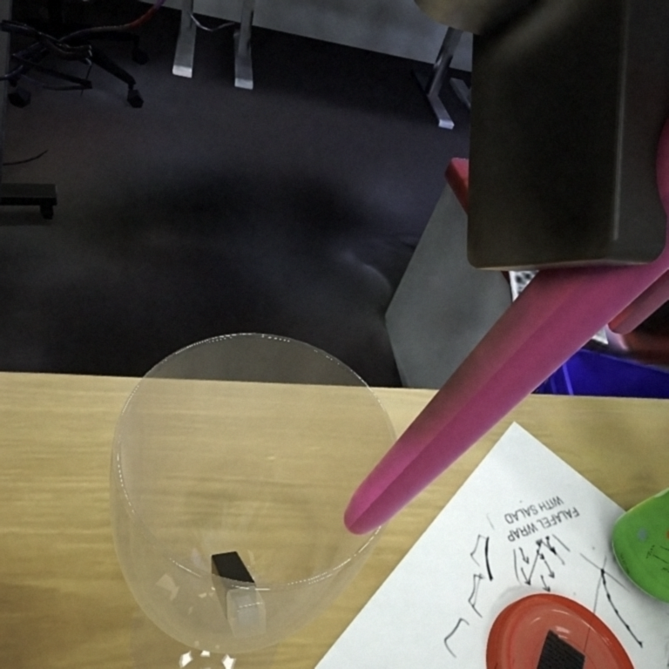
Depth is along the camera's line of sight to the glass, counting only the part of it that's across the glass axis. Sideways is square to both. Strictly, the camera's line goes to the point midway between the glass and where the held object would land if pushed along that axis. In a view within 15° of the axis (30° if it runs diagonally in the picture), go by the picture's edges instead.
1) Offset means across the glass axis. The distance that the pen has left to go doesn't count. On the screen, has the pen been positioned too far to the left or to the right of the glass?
It has been positioned too far to the right.
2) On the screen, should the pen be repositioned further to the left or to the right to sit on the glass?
It should be repositioned further to the left.
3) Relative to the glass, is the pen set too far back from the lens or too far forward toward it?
Too far forward toward the lens, 13.6 mm.
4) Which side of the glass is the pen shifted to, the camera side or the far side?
The camera side, 13.6 mm.
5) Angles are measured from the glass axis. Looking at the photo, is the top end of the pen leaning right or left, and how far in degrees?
Right, 3°
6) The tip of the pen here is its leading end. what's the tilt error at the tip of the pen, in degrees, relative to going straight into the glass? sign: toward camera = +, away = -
-4°
